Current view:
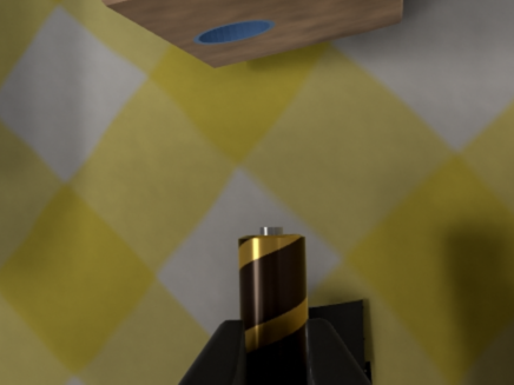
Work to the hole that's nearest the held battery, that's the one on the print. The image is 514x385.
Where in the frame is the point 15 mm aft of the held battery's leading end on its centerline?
[274, 327]
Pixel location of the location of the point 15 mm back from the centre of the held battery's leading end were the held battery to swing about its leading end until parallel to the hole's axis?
[291, 324]
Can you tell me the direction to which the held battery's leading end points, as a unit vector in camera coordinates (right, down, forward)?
[-0.03, -0.99, 0.16]
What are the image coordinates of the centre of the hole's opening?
[234, 32]
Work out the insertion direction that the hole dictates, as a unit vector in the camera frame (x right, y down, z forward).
[-0.21, -0.97, 0.12]
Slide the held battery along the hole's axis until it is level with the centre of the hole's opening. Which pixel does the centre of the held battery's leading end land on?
[230, 30]
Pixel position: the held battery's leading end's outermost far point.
[271, 227]
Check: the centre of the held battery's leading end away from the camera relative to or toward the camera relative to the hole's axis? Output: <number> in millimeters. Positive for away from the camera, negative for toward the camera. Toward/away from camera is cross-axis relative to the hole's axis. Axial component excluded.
-1.8
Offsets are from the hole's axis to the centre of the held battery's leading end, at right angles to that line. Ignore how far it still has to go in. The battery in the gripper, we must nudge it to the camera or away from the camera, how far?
Away from the camera, 1.8 mm.
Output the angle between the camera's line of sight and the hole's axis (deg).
78
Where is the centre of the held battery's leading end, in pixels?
[271, 227]
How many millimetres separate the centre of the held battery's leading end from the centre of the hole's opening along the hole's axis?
31.6 mm
